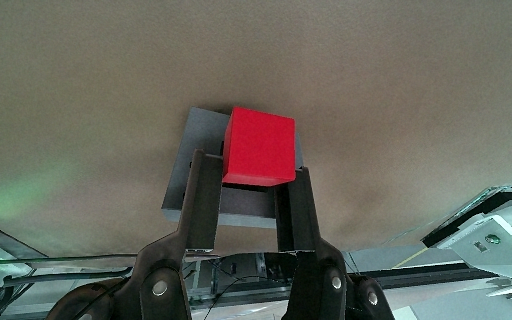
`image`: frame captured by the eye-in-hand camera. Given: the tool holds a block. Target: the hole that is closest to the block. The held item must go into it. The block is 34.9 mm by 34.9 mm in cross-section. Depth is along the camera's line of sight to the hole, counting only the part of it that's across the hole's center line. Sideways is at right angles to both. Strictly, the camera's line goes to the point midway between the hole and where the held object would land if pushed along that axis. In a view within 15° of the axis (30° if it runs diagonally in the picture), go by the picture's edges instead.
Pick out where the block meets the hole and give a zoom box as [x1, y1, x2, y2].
[200, 90, 320, 210]
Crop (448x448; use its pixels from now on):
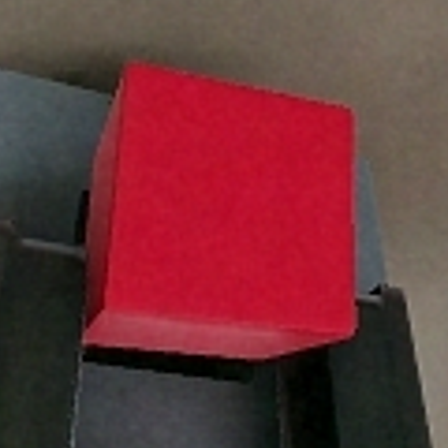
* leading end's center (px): [178, 258]
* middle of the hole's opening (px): [164, 283]
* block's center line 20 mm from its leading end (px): [210, 228]
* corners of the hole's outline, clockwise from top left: [80, 188], [249, 223], [253, 384], [56, 358]
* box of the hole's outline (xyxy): [56, 188, 253, 384]
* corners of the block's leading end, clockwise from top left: [94, 156], [268, 186], [263, 361], [73, 344]
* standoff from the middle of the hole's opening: 10.7 mm
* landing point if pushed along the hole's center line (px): [163, 285]
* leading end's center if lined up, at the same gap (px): [179, 257]
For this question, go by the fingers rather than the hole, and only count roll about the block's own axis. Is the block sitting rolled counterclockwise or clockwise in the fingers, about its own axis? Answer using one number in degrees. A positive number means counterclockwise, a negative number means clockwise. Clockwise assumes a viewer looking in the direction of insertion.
2
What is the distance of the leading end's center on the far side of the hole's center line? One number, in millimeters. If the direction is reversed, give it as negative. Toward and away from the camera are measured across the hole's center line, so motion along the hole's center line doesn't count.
-0.5
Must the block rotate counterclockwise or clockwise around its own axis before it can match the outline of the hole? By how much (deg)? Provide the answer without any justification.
clockwise, 2°
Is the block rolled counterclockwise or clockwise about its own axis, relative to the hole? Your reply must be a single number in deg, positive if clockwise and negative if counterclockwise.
-2
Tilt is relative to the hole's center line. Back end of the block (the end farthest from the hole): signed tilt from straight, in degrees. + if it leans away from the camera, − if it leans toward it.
-15°
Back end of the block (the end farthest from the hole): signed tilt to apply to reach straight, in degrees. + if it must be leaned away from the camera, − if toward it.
15°
